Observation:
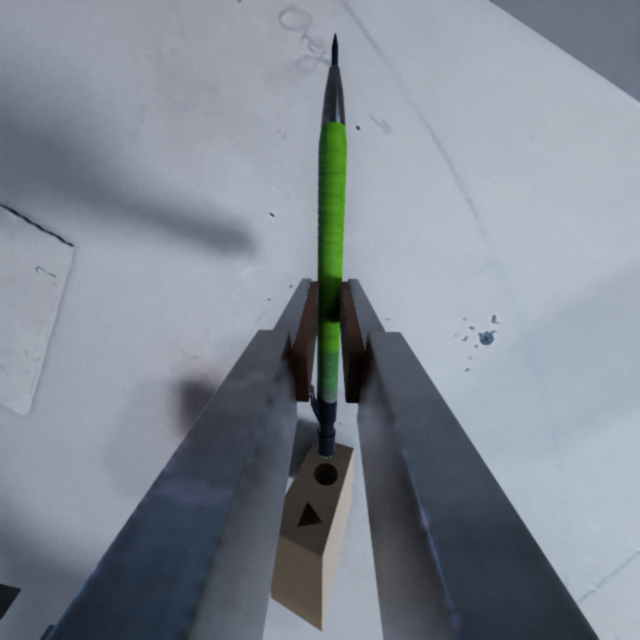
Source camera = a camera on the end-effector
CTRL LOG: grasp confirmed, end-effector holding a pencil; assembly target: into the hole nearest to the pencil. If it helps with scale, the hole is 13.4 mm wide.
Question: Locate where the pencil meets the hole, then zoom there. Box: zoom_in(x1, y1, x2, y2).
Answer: zoom_in(230, 350, 420, 540)
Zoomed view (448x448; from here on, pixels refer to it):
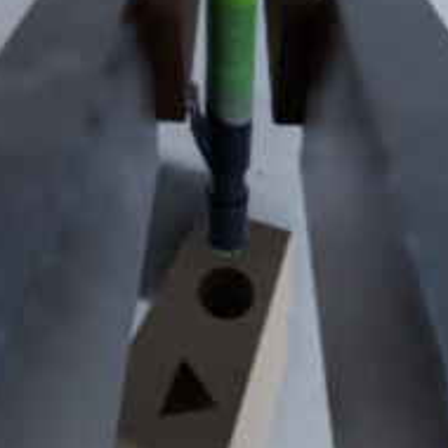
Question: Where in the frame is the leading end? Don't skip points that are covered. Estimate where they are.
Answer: (226, 235)
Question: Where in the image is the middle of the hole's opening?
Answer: (226, 291)
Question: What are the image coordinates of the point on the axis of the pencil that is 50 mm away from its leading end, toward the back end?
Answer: (230, 31)
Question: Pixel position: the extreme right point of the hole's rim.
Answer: (254, 293)
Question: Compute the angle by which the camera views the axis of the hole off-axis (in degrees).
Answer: 42.1°
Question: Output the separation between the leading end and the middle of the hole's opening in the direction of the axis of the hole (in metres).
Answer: 0.0209 m
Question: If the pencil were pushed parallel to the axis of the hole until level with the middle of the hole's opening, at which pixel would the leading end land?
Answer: (225, 314)
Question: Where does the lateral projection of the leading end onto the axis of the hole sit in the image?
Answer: (227, 215)
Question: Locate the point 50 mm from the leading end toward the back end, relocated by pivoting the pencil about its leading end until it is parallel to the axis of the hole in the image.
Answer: (229, 19)
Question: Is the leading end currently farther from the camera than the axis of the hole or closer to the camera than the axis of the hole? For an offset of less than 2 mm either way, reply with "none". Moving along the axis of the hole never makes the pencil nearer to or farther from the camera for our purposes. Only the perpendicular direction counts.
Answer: closer
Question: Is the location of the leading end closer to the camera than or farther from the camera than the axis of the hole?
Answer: closer
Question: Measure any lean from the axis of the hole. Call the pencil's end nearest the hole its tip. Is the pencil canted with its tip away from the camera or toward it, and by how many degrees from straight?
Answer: Tip away from the camera, 5.6°
